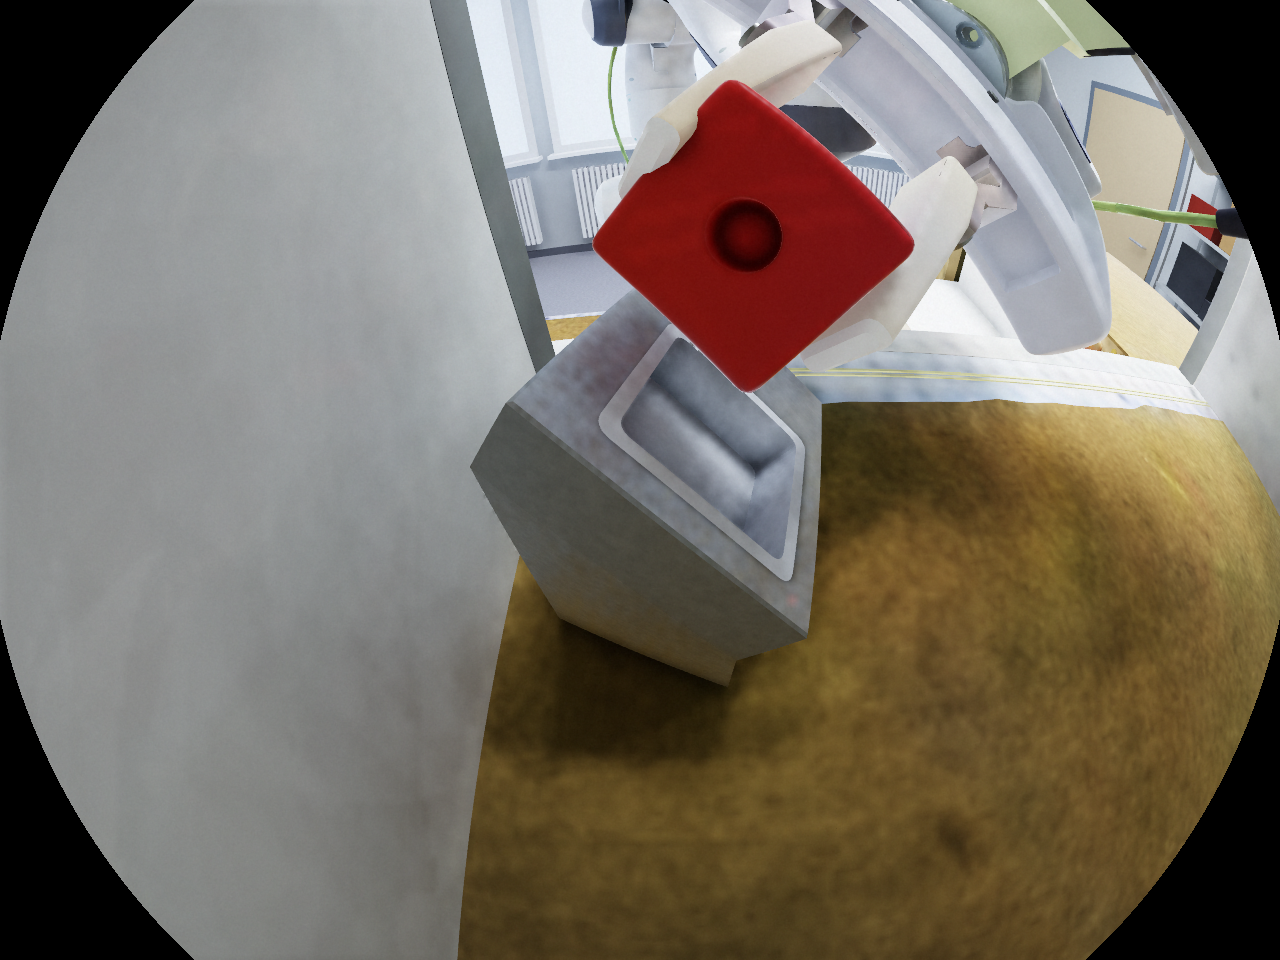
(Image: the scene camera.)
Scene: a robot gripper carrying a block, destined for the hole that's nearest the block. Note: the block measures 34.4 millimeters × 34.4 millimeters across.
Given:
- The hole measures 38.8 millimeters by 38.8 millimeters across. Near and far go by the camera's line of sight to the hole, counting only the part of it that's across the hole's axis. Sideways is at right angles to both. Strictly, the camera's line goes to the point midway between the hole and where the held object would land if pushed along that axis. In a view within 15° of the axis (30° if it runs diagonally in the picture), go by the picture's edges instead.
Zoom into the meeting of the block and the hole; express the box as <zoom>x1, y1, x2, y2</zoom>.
<zoom>320, 60, 1020, 760</zoom>
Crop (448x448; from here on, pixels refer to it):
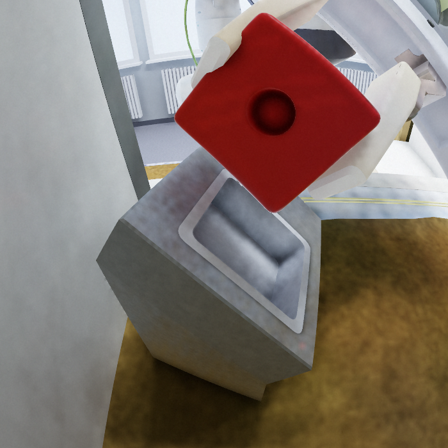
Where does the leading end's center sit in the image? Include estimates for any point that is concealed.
(239, 156)
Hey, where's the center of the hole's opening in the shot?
(260, 240)
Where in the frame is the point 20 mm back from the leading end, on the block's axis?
(288, 106)
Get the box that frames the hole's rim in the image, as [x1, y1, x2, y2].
[189, 175, 305, 322]
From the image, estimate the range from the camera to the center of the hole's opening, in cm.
9.0 cm
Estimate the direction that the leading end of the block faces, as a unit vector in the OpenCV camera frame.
[-0.59, 0.53, 0.61]
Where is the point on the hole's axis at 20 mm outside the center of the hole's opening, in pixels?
(308, 202)
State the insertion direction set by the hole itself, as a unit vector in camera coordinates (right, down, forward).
[-0.56, 0.47, 0.68]
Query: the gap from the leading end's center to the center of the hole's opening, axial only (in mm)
14.6
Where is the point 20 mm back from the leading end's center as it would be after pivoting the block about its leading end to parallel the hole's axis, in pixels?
(288, 106)
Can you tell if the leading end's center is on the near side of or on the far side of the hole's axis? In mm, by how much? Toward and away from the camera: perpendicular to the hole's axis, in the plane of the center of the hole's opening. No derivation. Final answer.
0.5 mm to the near side
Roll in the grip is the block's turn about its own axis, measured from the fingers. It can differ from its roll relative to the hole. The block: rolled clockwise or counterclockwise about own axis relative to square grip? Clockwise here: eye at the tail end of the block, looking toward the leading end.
Clockwise
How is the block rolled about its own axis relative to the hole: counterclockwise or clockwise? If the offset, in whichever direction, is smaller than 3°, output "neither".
Clockwise
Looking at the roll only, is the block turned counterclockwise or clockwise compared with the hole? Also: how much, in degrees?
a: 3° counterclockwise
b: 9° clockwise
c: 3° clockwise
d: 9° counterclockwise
b
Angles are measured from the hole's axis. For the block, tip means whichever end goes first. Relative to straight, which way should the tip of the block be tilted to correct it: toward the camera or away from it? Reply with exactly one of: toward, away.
away
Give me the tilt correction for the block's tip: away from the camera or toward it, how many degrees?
Away from the camera, 5°
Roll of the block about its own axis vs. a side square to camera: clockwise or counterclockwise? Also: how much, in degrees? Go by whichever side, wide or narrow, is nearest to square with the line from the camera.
6° clockwise
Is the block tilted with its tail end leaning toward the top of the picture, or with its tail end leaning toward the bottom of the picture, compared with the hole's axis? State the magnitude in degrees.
1° up
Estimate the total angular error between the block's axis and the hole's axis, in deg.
5
